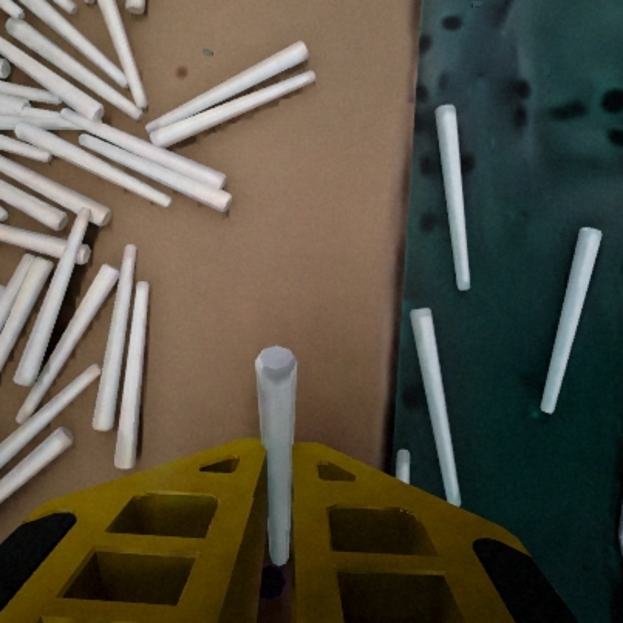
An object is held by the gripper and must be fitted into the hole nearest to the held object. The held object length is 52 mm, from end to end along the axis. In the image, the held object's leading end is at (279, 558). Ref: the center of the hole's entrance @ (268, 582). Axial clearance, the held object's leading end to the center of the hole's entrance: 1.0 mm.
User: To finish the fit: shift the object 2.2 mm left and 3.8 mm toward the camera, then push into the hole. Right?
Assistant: Not yet. Swing the object's rear end 5.2° away from the camera, pivoting on its leading end. Then make that move, and slide it straight in.
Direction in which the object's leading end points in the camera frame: [0.01, 0.84, 0.54]
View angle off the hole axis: 32.0°
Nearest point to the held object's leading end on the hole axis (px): (268, 578)
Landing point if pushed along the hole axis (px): (279, 562)
